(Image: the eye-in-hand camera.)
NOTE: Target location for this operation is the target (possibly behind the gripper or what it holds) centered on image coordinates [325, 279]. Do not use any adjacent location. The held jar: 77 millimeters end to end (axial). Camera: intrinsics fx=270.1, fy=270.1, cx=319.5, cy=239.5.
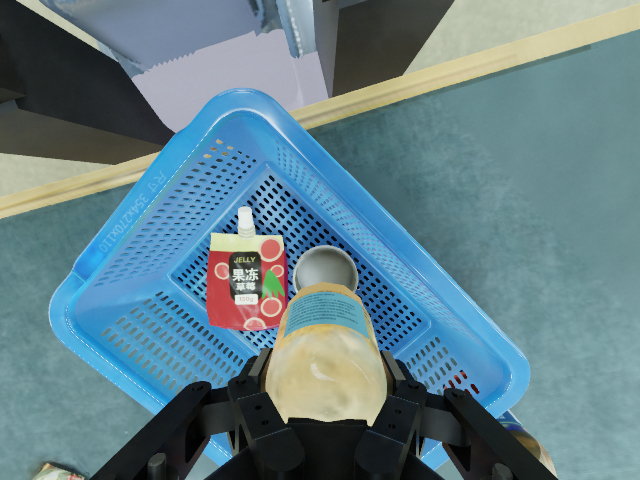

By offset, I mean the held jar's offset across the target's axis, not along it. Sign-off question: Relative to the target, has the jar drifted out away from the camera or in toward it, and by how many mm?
Out away from the camera, 4 mm

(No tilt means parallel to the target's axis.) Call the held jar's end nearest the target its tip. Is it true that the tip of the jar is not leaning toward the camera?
No

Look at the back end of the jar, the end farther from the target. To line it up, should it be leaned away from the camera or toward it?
Toward it

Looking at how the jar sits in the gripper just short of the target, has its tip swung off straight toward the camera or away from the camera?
Its tip has swung 7.6° toward the camera.
